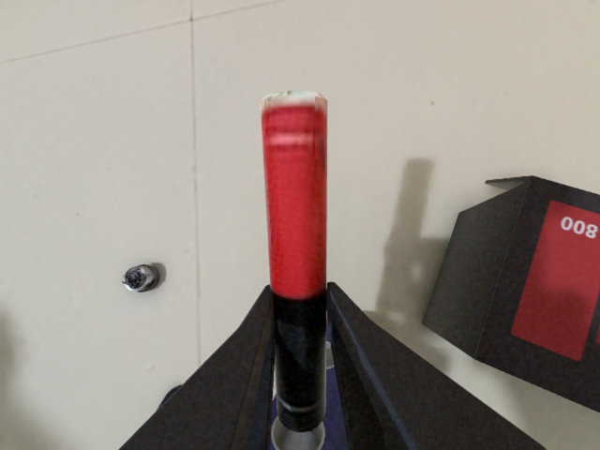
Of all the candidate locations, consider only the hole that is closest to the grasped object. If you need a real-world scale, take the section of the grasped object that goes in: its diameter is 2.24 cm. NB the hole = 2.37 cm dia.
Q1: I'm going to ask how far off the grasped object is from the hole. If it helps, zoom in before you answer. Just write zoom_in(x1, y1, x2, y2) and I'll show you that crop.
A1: zoom_in(180, 160, 470, 450)
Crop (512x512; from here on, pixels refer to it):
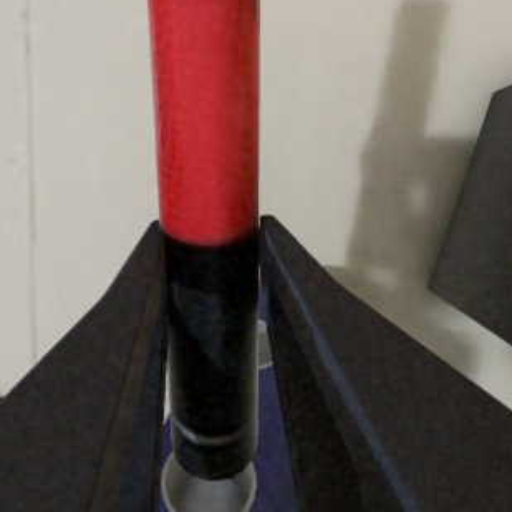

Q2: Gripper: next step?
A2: Shift the grasped object 1.6 mm left and 1.9 mm away from the camera. Then push it straight in.

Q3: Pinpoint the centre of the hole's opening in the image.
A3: (208, 477)

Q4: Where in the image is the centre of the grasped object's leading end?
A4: (214, 442)

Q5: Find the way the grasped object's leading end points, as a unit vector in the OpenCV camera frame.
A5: [0.02, 0.97, 0.26]

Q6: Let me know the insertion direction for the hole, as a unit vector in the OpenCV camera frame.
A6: [0.00, 0.96, 0.26]

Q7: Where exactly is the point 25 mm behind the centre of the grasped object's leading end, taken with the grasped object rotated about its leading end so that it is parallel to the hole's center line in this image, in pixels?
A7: (214, 364)

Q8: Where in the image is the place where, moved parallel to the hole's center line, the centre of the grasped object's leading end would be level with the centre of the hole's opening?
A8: (214, 485)
